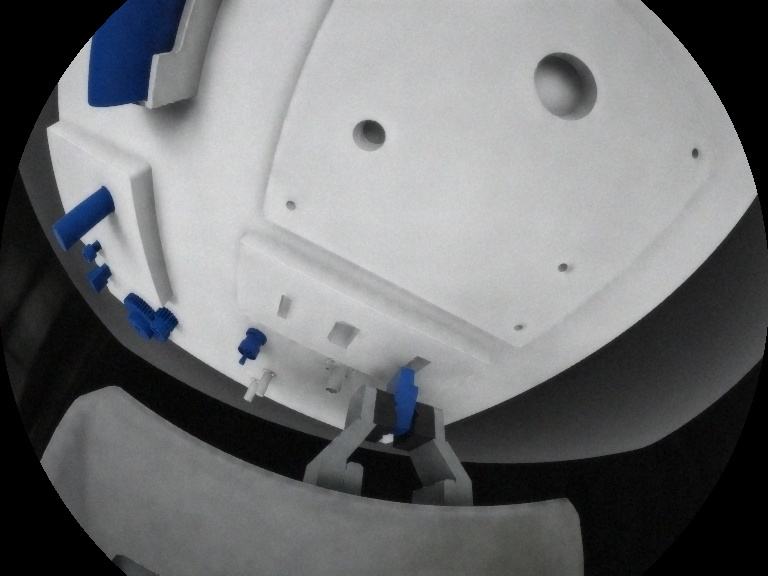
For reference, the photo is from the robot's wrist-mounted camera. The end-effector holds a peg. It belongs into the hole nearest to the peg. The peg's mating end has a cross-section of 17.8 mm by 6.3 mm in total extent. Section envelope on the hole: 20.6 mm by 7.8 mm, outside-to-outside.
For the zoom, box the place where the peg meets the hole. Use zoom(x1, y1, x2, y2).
zoom(300, 290, 450, 440)
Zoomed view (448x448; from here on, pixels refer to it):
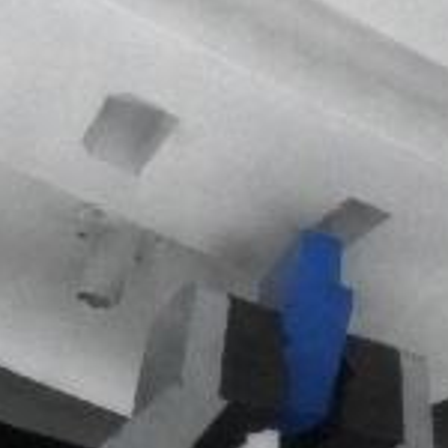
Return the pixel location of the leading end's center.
(299, 262)
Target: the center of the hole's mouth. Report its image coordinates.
(337, 232)
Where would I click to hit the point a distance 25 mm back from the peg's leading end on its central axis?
(283, 413)
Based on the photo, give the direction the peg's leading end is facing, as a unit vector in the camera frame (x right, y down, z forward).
[0.12, -0.63, 0.77]
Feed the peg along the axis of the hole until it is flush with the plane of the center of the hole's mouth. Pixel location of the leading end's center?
(307, 221)
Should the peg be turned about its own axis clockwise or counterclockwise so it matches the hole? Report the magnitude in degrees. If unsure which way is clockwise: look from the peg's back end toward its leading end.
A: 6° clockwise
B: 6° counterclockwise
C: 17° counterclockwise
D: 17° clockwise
A
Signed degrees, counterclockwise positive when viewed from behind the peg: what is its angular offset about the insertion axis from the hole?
+6
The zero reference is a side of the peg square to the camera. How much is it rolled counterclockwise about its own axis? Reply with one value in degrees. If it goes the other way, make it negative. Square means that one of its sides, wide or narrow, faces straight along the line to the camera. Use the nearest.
-20
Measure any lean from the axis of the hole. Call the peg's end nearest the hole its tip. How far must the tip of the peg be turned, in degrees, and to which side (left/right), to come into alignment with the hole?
5 degrees, right
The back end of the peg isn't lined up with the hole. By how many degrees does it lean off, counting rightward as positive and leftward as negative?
+5°
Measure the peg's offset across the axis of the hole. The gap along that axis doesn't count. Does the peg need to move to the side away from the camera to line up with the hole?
Yes
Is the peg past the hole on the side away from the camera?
No
